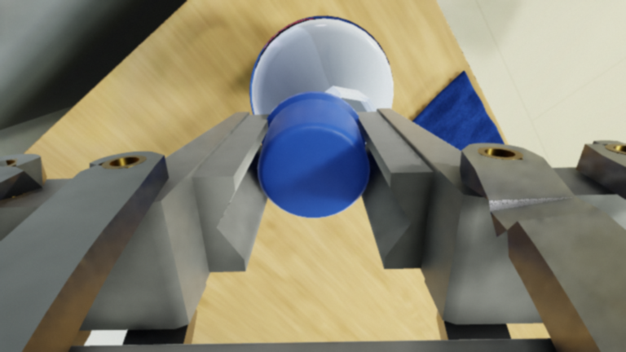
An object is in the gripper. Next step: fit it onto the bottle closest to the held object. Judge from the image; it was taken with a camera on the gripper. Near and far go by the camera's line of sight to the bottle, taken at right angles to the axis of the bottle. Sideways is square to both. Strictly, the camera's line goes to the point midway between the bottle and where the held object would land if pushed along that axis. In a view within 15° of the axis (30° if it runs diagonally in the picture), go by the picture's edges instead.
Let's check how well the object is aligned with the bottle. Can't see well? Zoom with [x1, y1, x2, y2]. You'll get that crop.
[210, 0, 470, 260]
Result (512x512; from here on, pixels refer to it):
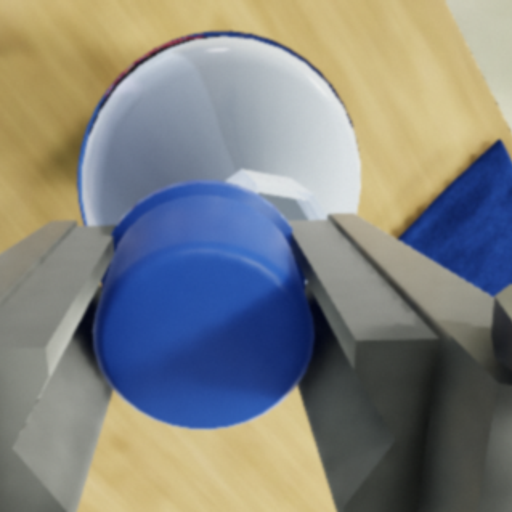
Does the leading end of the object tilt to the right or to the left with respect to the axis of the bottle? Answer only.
Right
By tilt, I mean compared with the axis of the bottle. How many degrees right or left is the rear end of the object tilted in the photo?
8° left.
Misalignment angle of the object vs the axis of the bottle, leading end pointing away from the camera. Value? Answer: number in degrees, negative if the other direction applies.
-5
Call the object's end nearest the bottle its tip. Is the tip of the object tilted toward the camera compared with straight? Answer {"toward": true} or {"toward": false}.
{"toward": true}
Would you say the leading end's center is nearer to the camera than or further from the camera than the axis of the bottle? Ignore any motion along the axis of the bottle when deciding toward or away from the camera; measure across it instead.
Nearer
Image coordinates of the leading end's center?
(203, 279)
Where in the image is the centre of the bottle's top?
(269, 257)
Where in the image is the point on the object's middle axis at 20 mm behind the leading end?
(203, 339)
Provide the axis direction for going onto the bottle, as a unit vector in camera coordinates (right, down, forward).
[-0.09, -0.40, 0.91]
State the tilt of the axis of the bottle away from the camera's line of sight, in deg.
19 degrees
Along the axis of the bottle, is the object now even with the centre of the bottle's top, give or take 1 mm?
No
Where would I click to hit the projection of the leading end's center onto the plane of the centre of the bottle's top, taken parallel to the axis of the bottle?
(196, 257)
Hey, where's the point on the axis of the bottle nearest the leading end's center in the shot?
(285, 279)
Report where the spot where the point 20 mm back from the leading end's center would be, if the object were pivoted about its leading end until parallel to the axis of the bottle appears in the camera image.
(216, 321)
